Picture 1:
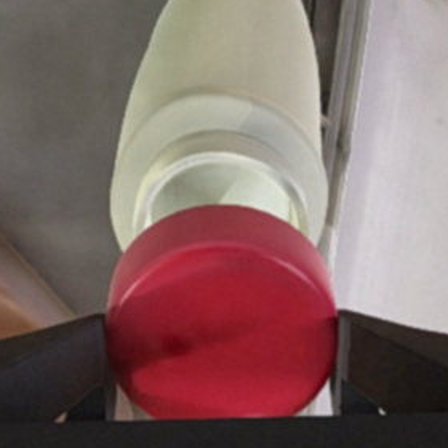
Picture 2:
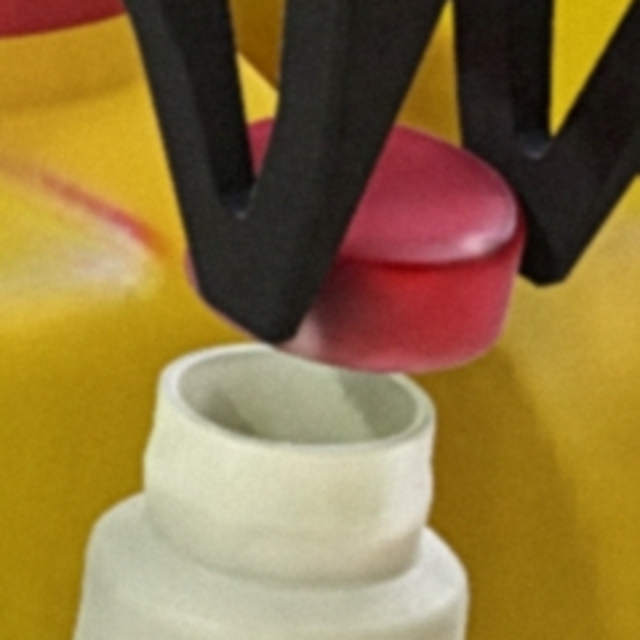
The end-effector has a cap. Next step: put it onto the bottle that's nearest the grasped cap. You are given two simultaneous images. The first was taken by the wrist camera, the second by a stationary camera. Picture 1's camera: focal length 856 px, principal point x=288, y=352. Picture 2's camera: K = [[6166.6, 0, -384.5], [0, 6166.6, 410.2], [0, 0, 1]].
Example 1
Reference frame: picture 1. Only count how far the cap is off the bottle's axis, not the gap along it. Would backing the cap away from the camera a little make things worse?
Yes
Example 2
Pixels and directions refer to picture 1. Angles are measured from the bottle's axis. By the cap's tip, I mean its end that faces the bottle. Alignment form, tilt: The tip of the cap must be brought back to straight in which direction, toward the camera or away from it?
The tip must be brought back 8.9° away from the camera.
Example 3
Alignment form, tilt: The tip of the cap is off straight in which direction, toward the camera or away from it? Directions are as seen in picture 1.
The tip is off straight by 8.9° toward the camera.
